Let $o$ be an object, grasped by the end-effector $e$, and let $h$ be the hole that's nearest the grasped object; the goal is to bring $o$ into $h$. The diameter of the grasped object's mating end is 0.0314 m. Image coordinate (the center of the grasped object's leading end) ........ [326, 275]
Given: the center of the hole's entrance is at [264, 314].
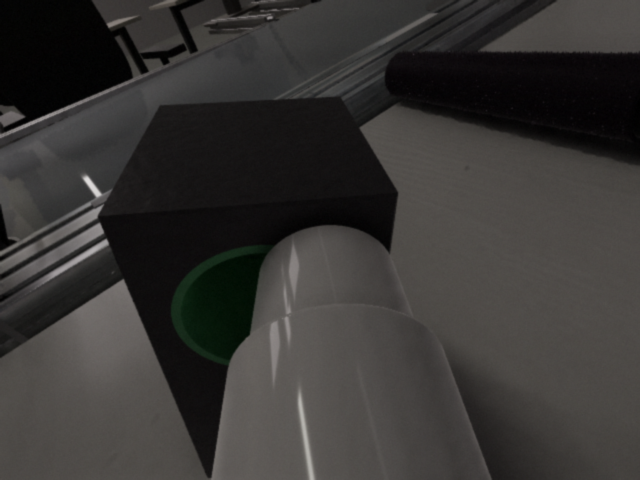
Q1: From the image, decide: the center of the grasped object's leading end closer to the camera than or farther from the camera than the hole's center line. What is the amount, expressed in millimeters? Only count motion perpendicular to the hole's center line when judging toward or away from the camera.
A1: 10 mm closer

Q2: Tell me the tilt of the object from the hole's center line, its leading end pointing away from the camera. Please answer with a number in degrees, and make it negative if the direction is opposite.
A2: -1

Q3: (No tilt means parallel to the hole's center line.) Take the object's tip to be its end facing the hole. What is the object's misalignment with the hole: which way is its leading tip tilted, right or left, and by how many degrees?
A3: Right, 5 degrees

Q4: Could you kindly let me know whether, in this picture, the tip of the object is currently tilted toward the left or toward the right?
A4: The tip is tilted toward the right.

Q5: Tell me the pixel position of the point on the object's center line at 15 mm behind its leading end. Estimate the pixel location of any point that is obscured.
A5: [333, 341]

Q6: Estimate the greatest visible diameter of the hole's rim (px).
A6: 161

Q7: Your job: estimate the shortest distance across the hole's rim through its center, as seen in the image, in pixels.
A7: 110

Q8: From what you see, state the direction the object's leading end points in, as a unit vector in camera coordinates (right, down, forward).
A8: [-0.06, -0.62, 0.78]

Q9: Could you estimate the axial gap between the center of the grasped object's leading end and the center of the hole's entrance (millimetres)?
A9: 2

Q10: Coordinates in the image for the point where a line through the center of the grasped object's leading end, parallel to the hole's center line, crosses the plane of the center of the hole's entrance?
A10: [325, 269]

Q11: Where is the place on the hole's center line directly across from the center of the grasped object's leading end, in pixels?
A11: [264, 321]

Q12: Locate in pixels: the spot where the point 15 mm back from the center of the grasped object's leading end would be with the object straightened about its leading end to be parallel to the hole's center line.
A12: [341, 339]
